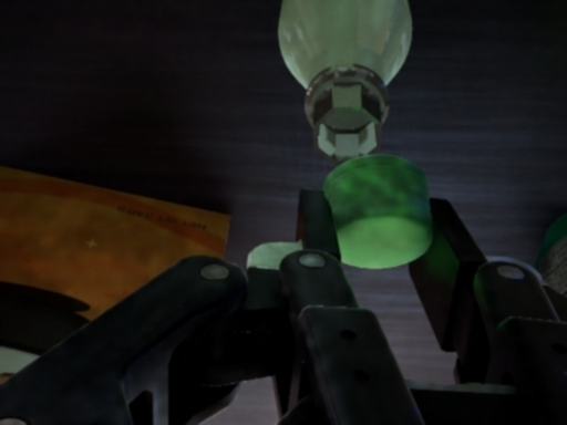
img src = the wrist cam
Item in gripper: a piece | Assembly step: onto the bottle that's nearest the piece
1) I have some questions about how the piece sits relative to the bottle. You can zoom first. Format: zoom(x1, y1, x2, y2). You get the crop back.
zoom(240, 0, 500, 260)
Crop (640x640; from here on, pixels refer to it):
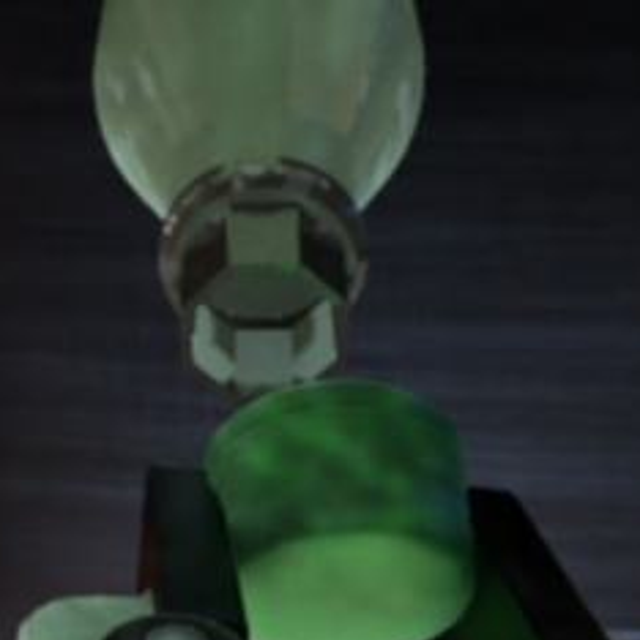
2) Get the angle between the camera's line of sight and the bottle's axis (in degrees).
32
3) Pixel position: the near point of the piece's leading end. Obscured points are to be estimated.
(329, 370)
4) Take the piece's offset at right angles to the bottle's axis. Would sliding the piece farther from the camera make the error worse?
No
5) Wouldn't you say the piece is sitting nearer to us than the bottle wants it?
Yes
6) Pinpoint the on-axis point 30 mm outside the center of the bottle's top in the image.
(268, 496)
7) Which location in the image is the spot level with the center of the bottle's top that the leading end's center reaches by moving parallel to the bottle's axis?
(320, 314)
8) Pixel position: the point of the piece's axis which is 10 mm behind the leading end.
(337, 531)
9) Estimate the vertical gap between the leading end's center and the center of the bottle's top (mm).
25.9
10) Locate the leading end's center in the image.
(331, 448)
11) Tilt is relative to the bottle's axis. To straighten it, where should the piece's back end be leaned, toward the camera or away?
It should be leaned toward the camera.
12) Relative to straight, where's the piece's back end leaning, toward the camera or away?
It's leaning away from the camera.
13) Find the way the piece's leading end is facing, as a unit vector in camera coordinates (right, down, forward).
[0.01, -0.83, 0.55]
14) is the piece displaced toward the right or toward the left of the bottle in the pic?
toward the right
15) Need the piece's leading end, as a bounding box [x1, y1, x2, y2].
[206, 370, 458, 517]
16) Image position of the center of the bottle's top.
(264, 336)
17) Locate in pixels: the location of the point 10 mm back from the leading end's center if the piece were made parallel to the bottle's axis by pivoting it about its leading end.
(335, 509)
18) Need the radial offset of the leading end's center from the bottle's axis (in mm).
7.0
